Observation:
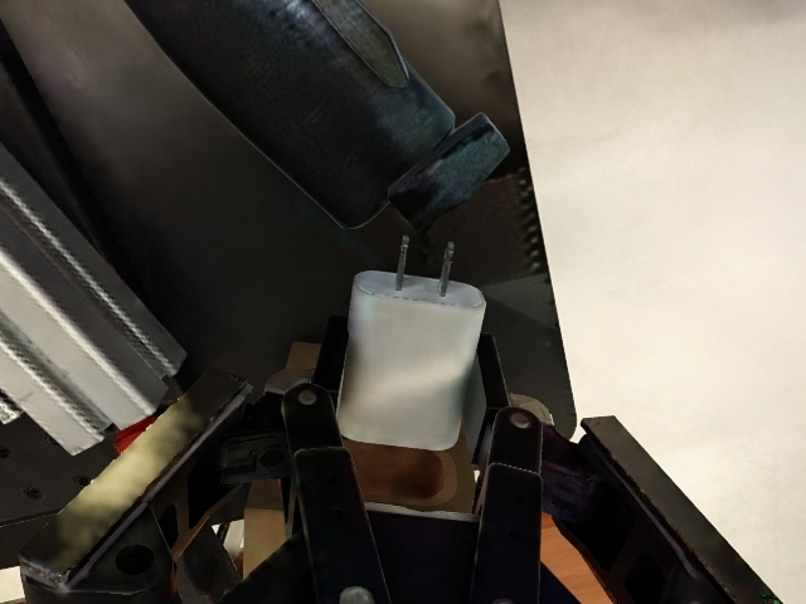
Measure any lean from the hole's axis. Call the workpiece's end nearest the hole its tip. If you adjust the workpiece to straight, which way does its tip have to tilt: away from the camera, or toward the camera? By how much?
Away from the camera, 7 degrees

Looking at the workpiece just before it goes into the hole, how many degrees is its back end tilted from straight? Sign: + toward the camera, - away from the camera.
-7°

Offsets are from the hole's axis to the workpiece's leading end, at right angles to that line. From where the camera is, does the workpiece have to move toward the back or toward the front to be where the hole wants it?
front

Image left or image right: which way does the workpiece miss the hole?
Image right
